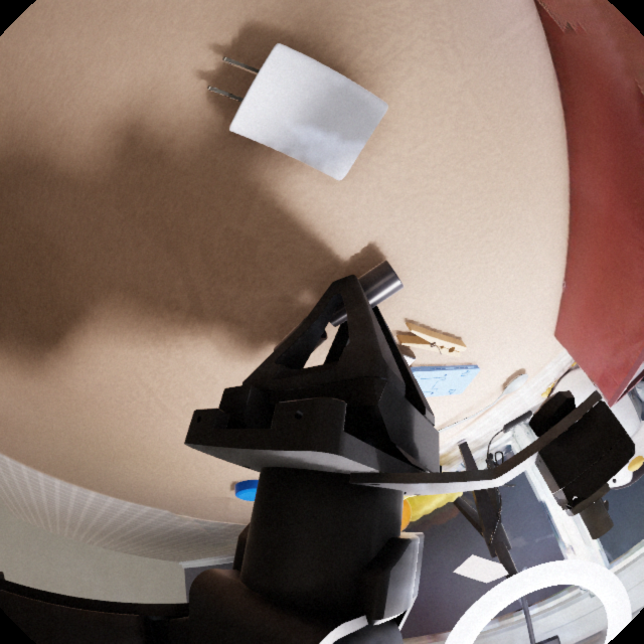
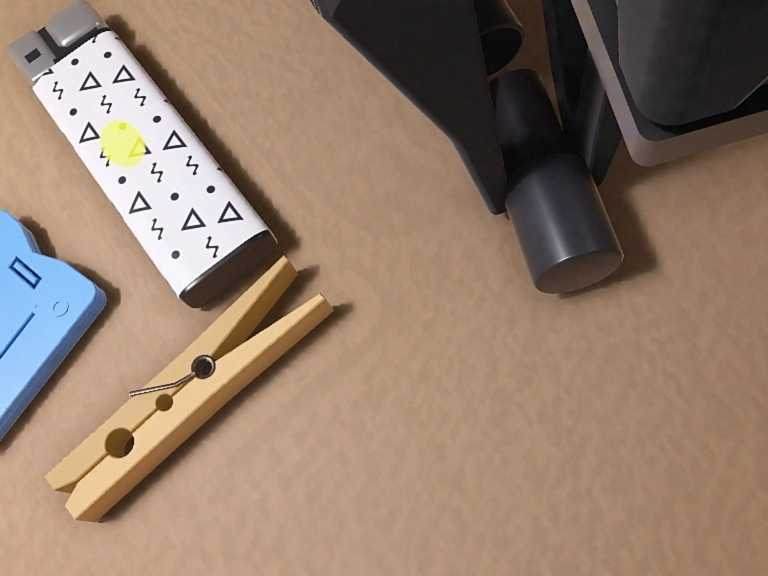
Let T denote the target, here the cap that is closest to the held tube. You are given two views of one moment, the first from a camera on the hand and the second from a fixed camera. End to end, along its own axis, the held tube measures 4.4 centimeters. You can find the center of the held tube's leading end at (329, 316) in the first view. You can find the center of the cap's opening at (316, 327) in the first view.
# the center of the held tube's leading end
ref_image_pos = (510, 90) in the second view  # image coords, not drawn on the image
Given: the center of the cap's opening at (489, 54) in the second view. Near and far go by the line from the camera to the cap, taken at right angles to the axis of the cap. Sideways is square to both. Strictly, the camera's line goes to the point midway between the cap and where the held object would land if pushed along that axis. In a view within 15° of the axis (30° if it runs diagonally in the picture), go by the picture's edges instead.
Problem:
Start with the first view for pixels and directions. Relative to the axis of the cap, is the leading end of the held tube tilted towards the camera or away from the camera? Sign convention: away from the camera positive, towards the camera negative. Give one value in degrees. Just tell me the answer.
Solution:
-4
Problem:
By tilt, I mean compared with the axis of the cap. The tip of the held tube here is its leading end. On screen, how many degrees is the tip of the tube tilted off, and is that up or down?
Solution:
9°, up
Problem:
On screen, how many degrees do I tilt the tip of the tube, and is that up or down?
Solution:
9°, down
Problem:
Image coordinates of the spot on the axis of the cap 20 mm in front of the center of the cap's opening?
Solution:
(341, 304)
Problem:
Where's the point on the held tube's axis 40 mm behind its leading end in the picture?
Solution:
(390, 276)
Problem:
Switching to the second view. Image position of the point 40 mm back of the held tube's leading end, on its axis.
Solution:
(572, 257)
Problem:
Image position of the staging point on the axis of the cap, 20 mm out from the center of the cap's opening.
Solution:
(532, 126)
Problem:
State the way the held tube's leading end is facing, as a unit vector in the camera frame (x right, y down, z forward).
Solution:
[-0.24, -0.89, 0.39]
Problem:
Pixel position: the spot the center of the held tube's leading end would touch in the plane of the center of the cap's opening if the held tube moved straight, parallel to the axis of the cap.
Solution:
(488, 53)
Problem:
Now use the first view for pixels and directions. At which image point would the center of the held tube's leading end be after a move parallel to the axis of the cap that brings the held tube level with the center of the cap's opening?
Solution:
(317, 328)
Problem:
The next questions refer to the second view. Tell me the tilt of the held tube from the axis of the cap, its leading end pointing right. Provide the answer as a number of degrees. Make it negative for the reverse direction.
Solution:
9
